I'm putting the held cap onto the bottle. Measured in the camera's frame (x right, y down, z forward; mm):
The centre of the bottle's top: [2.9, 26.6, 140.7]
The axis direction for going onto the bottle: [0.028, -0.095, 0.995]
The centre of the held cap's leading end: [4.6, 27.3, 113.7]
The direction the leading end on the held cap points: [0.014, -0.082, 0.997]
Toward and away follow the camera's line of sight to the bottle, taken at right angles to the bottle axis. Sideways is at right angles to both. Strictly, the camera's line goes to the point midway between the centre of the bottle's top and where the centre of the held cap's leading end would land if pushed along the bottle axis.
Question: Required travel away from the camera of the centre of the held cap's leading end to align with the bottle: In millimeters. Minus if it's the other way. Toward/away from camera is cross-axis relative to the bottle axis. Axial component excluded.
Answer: 1.9

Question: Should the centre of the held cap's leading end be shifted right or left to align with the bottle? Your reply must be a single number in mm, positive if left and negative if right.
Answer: 2.4

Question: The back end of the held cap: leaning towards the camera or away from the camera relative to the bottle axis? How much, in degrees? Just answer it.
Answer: Towards, 1 degree

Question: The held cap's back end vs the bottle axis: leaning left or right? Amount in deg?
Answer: Right, 1 degree
